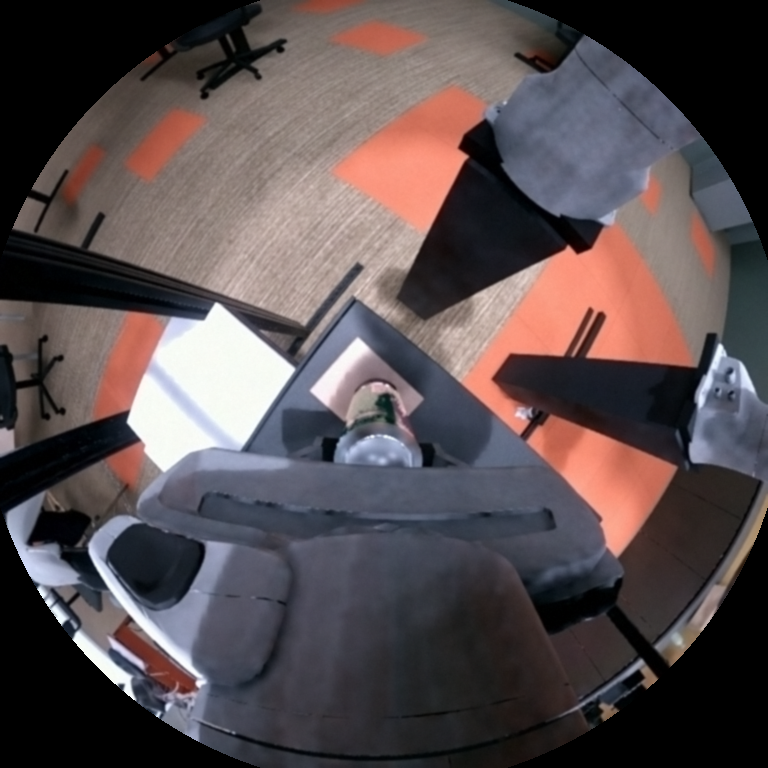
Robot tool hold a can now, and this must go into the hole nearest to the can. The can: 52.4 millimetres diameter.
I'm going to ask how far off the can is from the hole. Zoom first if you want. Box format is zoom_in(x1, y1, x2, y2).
zoom_in(310, 350, 440, 480)
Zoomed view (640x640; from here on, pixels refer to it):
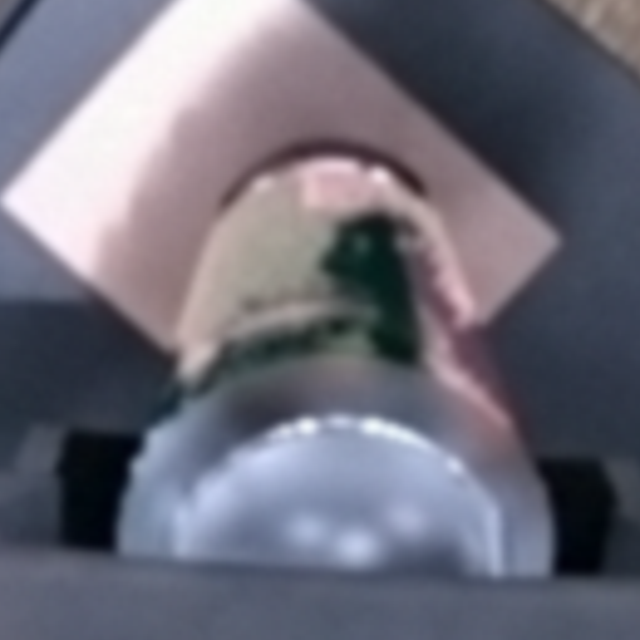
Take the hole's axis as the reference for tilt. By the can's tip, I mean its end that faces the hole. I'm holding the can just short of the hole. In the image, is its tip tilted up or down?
Up
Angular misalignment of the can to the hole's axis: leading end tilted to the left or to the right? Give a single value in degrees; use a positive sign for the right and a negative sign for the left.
1
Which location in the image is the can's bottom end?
(327, 281)
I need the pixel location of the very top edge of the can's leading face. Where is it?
(327, 158)
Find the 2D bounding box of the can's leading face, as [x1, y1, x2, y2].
[202, 158, 452, 399]
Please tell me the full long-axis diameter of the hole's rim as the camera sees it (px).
239
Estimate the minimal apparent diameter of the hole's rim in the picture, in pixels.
233
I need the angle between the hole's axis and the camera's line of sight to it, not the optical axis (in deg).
11
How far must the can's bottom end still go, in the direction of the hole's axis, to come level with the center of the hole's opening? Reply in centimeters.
Hard to tell from nearly end-on: about 1.80 to 4.90 cm. A side view would settle it.
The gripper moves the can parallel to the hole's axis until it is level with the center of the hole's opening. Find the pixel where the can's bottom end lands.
(325, 258)
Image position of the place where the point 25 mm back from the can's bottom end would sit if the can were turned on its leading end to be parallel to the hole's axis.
(329, 308)
